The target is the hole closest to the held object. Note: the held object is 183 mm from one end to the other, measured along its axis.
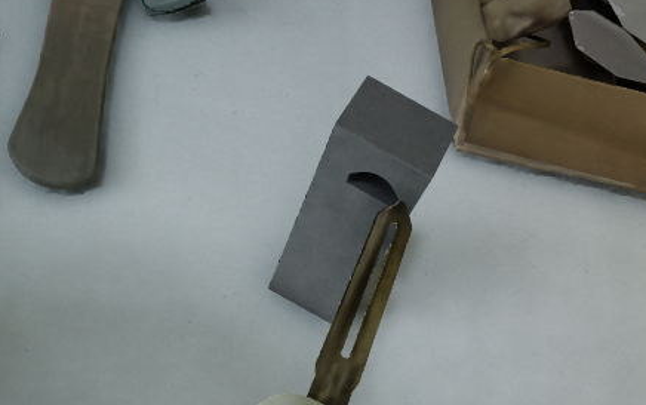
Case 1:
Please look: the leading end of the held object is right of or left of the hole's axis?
Right
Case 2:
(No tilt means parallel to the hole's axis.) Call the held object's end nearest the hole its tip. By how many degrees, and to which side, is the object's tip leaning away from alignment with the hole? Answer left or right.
3.8 degrees, left
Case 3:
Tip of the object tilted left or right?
Left
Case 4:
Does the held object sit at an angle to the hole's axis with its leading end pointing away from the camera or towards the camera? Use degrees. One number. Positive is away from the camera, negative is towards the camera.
4.1
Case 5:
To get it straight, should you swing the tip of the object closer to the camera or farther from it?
closer
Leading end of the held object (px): (402, 201)
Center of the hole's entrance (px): (374, 185)
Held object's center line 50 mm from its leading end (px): (345, 346)
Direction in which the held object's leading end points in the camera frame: [0.33, -0.74, 0.59]
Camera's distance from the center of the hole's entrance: 17.9 cm
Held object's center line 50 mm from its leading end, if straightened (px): (326, 347)
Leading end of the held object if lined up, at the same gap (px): (373, 188)
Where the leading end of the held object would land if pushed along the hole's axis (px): (404, 199)
